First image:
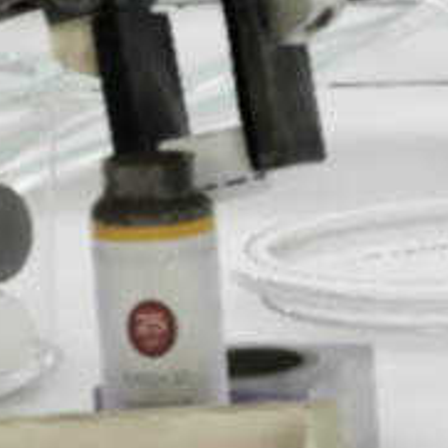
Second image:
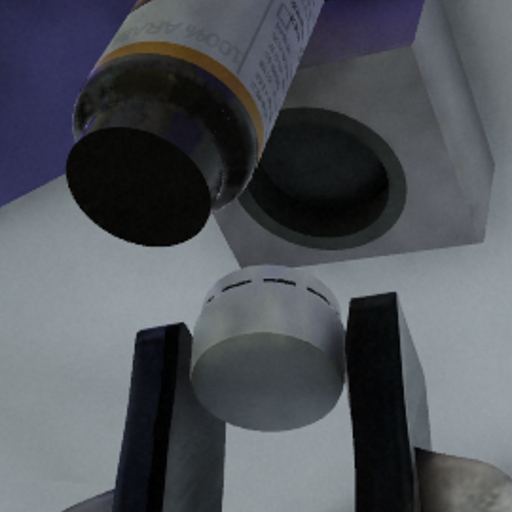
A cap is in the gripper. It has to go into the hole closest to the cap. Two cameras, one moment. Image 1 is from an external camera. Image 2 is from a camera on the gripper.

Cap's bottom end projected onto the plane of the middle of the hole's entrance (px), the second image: (319, 171)
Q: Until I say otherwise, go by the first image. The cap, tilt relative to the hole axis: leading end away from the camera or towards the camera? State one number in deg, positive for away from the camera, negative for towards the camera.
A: -7
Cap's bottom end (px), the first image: (223, 198)
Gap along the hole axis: 34.6 mm
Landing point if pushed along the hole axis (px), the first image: (234, 365)
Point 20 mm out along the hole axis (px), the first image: (237, 267)
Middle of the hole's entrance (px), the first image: (244, 362)
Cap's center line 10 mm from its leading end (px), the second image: (267, 366)
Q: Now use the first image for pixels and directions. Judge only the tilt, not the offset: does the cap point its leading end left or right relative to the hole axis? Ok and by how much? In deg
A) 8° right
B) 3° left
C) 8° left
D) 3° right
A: A
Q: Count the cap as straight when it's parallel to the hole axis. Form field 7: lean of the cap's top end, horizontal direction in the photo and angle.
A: Left, 8°
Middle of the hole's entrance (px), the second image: (316, 182)
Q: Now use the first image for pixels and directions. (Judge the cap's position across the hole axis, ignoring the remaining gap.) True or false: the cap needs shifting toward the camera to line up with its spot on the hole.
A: False
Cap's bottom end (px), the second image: (271, 315)
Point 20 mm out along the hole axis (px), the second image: (290, 260)
